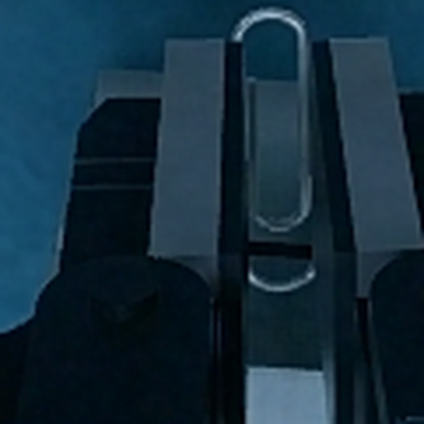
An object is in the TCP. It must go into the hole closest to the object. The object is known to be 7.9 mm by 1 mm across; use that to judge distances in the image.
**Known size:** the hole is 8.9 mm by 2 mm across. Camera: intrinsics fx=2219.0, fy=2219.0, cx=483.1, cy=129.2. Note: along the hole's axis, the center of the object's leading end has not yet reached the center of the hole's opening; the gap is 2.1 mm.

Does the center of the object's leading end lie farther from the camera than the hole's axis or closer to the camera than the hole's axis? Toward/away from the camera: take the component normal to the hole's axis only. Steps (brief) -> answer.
Leading end at (280, 290), hole at (280, 250)
Gap along the axis ≈ 2.1 mm
Pushed straight in, it lands at (280, 307)
Its miss has a component of 57.5 px closer to the camera
Scale that way ≈ 7.2 px/mm
Offset = 57.5 / 7.2 = 8.0 mm
=> Closer
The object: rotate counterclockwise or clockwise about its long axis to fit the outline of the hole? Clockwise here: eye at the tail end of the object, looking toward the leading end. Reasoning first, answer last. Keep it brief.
Across its leading end, its midline runs from (247, 292) to (314, 289)
Matched to the hole, that would run from (247, 289) to (314, 291)
So it's rolled about 8° counterclockwise
=> Clockwise
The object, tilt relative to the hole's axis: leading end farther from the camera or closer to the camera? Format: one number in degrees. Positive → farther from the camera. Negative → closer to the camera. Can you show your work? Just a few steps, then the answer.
If it were straight, the object would be seen about 47° from end-on
It's seen about 59° from end-on
Its tail end leans 59 - 47 = 12° farther from the camera, so its leading end points closer to the camera
=> -12
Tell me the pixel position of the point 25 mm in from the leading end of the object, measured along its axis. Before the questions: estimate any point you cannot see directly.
(276, 45)
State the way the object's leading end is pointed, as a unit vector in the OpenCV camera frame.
[-0.03, 0.89, 0.46]
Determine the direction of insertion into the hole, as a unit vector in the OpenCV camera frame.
[-0.07, 0.78, 0.62]
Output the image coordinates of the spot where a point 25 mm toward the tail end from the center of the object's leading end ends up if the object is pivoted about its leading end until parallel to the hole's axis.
(284, 76)
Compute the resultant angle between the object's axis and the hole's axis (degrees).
12 deg
